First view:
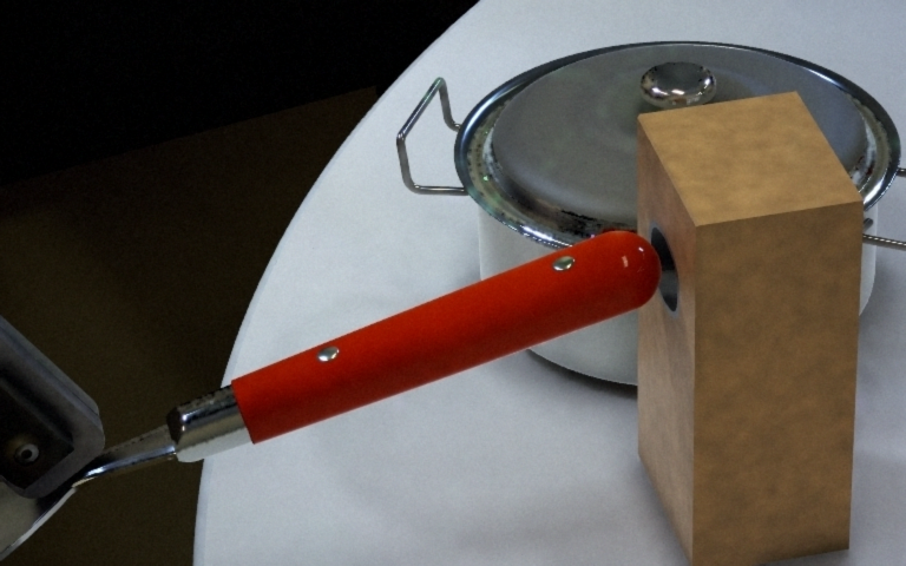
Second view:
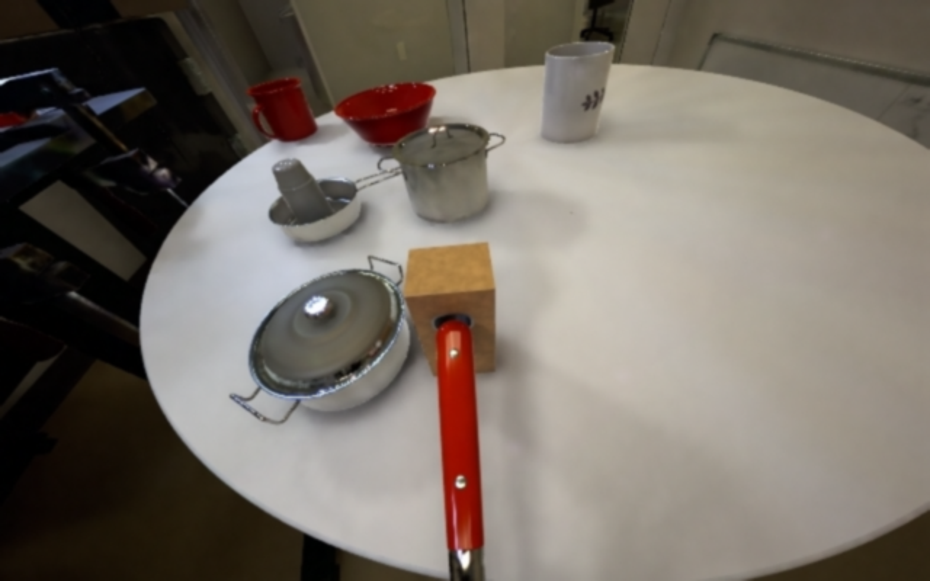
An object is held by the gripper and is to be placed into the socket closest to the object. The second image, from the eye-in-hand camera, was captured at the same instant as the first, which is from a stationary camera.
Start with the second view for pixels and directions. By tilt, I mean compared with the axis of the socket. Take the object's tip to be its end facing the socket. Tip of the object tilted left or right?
Left
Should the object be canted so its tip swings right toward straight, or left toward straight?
Right
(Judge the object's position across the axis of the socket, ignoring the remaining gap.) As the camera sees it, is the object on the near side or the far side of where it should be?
the near side
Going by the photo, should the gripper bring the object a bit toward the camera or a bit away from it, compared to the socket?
A bit away from the camera, 3.7 mm.
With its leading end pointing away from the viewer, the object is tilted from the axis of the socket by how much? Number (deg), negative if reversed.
-14
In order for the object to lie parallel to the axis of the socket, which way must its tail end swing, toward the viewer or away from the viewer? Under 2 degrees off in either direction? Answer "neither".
toward
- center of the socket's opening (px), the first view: [664, 269]
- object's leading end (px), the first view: [658, 256]
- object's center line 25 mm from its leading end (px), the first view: [540, 301]
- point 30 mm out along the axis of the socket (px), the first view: [517, 291]
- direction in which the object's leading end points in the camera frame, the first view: [0.93, -0.35, 0.03]
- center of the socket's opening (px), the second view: [452, 323]
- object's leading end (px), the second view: [453, 321]
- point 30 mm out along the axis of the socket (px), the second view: [454, 377]
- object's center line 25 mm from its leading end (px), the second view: [456, 371]
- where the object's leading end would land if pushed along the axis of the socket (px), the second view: [453, 318]
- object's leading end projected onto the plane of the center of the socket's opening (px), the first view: [665, 255]
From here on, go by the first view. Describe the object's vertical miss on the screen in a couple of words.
Too far up
